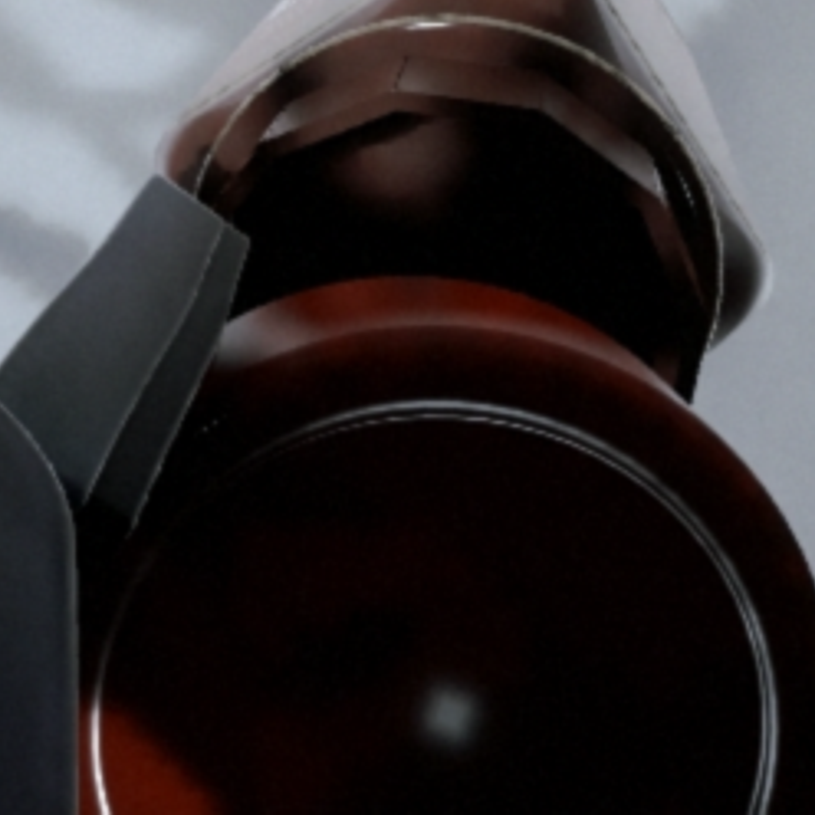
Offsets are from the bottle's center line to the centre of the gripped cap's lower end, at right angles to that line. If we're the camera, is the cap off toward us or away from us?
away from us
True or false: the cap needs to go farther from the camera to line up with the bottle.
False
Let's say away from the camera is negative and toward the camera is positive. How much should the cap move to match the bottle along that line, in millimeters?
+10.3 mm
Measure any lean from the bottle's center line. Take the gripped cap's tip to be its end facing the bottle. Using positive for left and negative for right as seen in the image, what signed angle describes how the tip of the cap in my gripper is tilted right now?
9°
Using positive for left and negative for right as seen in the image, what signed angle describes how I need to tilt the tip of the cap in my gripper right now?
-9°
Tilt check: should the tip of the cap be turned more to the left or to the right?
right
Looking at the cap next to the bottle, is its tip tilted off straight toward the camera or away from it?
Its tip is tilted off away from the camera.
